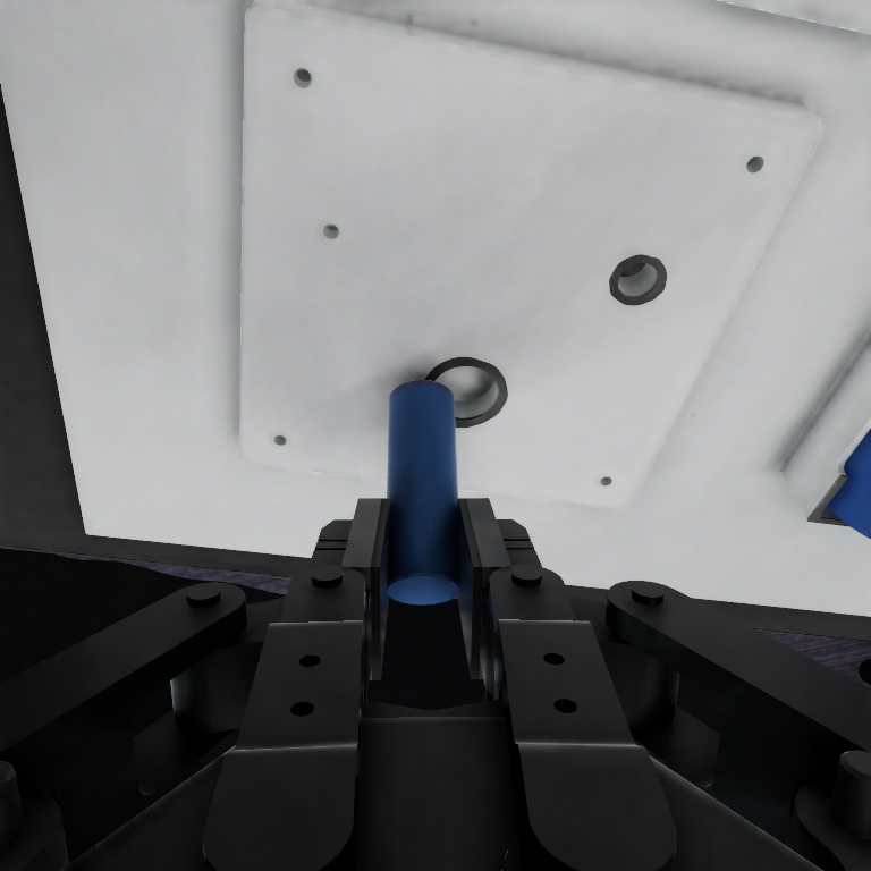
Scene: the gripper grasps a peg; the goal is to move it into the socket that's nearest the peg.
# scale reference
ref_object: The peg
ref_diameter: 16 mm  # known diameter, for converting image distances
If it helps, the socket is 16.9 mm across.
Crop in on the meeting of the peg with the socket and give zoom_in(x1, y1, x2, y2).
zoom_in(220, 300, 580, 660)
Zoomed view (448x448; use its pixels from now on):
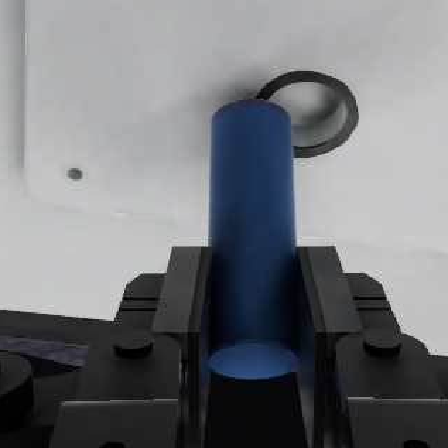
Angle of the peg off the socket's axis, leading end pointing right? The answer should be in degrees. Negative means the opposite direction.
0
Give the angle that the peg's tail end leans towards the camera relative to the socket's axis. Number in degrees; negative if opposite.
-15
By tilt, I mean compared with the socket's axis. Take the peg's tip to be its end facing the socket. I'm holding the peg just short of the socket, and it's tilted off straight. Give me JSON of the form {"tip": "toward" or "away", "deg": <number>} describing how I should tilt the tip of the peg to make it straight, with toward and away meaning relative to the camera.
{"tip": "away", "deg": 15}
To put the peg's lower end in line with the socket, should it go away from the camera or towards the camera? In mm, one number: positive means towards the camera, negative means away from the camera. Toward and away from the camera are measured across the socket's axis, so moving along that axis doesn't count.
-2.2
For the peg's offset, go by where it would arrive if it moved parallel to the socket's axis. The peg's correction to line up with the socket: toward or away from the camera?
Away
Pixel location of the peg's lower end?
(251, 122)
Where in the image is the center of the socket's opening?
(304, 116)
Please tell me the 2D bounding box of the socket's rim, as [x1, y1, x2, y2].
[262, 81, 346, 149]
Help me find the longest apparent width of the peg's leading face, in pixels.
81 px
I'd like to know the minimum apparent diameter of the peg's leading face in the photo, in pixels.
49 px
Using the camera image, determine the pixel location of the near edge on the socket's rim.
(304, 81)
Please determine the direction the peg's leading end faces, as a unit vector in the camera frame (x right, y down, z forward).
[-0.02, -0.83, 0.56]
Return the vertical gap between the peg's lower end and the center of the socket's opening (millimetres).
4.0 mm
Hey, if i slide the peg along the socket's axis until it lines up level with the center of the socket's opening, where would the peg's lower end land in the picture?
(251, 109)
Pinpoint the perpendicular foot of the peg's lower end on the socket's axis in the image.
(305, 129)
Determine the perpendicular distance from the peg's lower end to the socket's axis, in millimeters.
10.9 mm
